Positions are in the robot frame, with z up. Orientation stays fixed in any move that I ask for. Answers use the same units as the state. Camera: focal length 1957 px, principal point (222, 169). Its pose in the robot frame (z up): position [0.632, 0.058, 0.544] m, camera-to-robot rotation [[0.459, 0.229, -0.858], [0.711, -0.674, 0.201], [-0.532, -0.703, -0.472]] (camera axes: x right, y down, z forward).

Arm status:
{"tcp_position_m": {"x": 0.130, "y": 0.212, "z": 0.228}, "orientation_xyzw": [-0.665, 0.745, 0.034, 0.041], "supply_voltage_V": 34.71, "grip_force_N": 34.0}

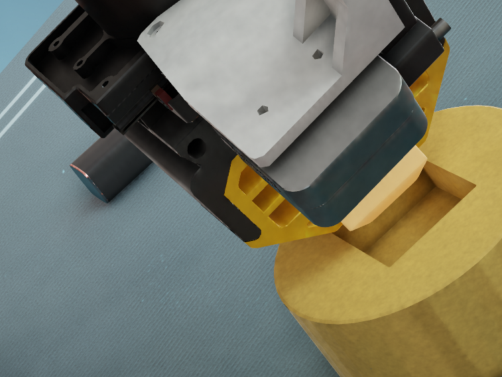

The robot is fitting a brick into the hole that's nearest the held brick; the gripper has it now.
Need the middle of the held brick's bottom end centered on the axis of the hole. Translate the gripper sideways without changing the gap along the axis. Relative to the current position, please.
{"x": 0.010, "y": -0.002, "z": 0.000}

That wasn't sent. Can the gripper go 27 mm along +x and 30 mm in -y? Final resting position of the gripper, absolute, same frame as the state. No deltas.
{"x": 0.157, "y": 0.182, "z": 0.228}
